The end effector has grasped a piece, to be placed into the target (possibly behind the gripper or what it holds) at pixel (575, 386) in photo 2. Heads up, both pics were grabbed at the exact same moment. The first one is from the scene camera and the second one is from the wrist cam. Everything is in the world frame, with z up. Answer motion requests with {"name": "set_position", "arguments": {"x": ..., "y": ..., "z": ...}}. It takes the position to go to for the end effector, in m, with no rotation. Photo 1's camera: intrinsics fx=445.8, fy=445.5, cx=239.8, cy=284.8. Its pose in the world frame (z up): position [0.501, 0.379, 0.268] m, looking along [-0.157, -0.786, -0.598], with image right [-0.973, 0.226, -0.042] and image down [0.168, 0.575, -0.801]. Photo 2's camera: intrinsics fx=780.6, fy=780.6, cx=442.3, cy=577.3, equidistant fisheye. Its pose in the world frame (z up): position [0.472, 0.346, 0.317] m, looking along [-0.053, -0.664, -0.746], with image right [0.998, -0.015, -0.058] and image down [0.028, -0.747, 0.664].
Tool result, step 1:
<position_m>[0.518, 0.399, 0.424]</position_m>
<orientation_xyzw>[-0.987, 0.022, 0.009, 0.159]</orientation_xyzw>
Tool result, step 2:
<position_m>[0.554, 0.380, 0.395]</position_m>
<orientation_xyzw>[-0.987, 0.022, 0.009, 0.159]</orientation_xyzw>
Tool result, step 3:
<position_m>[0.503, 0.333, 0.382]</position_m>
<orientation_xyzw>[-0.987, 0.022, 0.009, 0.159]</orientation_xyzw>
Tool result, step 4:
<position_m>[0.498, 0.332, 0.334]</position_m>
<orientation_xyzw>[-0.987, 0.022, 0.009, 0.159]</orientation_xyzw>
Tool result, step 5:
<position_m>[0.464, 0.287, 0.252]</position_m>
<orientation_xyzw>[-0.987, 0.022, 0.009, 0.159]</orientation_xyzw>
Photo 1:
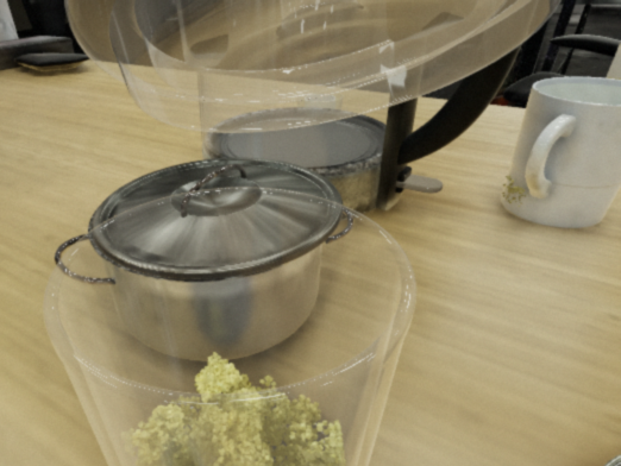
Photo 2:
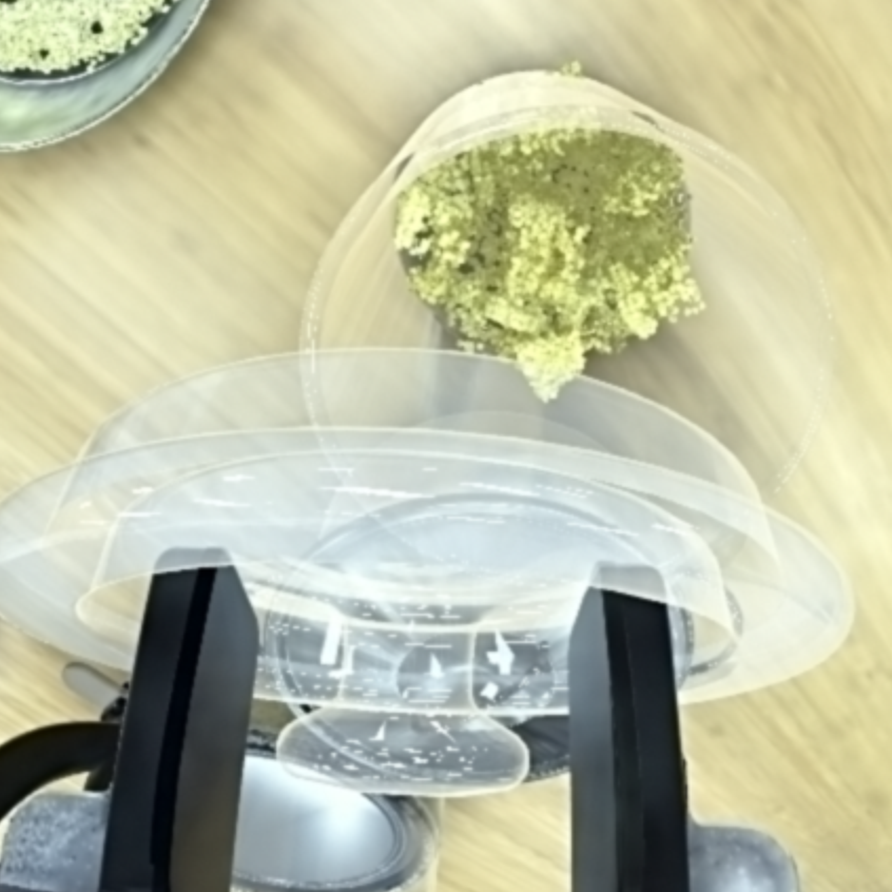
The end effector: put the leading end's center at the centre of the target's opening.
{"name": "set_position", "arguments": {"x": 0.485, "y": 0.285, "z": 0.213}}

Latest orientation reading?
[-0.987, 0.022, 0.009, 0.159]
